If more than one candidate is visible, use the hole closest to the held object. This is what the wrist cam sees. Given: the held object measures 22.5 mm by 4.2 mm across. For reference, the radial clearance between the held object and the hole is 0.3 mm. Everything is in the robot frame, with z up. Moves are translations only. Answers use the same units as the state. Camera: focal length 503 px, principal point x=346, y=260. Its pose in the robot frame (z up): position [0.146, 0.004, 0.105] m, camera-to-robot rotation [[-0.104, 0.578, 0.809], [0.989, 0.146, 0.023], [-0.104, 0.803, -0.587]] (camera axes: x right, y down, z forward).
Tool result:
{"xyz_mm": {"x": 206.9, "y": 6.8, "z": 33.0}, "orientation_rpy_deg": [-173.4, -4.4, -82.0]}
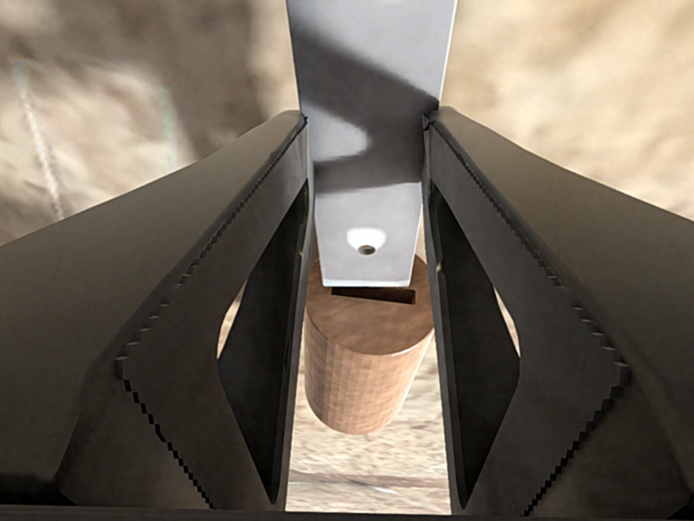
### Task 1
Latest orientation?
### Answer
[-173.4, -4.4, -82.0]
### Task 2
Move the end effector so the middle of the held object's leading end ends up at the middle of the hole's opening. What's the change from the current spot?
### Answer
{"x": 5.4, "y": 2.8, "z": -0.1}
